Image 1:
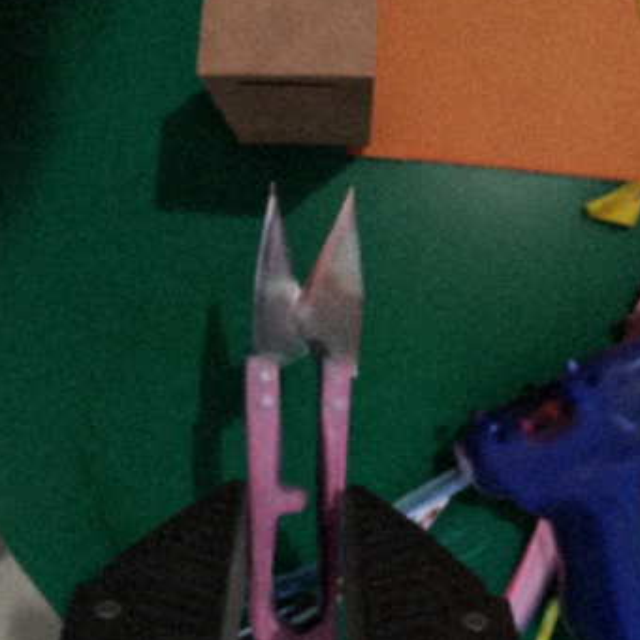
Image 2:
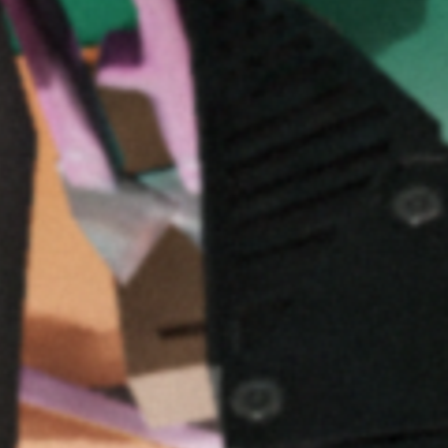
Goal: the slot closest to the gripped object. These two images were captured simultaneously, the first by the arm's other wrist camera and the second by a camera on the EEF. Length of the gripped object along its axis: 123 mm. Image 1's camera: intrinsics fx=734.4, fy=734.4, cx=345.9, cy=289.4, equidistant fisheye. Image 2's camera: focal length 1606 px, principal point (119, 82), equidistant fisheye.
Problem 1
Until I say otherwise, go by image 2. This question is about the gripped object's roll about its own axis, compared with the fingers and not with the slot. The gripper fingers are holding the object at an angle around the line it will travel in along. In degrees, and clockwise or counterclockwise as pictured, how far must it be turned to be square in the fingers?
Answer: 7 degrees, counterclockwise

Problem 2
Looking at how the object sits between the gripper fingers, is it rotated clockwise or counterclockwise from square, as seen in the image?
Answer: Clockwise

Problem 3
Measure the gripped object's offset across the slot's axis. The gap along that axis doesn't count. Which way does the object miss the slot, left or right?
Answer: left

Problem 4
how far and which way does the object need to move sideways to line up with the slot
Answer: 6.8 mm right
